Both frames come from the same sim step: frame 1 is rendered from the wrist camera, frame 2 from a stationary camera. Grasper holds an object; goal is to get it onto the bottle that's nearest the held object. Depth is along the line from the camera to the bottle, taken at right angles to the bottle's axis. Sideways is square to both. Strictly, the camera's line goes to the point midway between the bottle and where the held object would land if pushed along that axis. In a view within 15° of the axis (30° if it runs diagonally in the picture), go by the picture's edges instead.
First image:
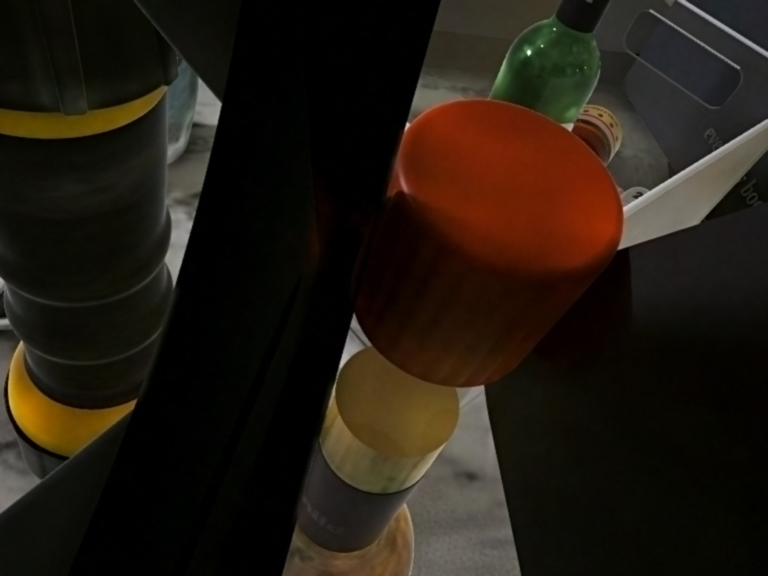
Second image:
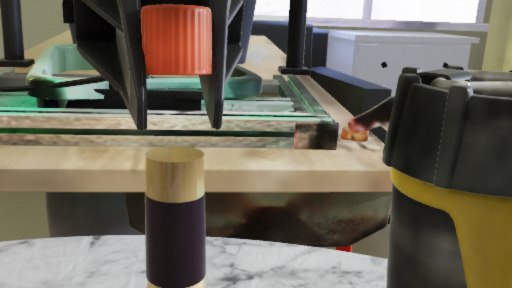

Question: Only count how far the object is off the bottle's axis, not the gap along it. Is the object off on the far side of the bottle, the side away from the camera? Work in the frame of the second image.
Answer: Yes

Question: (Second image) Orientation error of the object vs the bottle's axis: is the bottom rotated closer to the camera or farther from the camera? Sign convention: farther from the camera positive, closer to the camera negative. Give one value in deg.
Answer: -5

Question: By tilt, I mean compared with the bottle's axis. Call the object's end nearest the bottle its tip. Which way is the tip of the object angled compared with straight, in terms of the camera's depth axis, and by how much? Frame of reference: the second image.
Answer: Toward the camera, 5°

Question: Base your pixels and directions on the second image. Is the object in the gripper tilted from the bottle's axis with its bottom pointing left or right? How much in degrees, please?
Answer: right, 1 degree

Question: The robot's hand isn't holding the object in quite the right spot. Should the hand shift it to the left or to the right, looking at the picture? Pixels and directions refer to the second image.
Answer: It should shift it to the left.

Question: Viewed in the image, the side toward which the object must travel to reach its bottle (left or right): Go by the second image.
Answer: Left

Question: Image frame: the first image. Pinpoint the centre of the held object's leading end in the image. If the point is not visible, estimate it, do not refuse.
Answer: (444, 299)

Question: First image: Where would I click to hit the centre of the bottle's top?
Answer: (398, 396)

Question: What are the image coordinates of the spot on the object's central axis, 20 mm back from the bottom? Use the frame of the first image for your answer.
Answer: (509, 190)

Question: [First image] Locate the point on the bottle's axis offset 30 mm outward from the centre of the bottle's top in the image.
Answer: (460, 278)

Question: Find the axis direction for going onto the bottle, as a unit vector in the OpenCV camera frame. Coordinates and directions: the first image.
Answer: [-0.24, 0.62, 0.75]

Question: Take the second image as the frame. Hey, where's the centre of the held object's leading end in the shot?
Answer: (177, 73)

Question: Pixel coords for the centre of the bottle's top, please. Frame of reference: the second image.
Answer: (174, 153)

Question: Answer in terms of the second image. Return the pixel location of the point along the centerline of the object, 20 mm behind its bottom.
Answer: (176, 13)

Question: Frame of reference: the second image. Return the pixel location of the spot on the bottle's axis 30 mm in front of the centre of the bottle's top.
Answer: (174, 67)

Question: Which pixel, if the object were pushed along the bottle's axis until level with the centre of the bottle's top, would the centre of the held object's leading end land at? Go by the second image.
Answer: (177, 151)

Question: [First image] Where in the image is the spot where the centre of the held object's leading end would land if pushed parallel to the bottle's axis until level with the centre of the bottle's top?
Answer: (389, 406)

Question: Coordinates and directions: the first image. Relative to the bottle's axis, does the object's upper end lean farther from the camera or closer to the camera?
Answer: closer

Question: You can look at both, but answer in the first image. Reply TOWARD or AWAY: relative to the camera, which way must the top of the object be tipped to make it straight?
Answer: AWAY
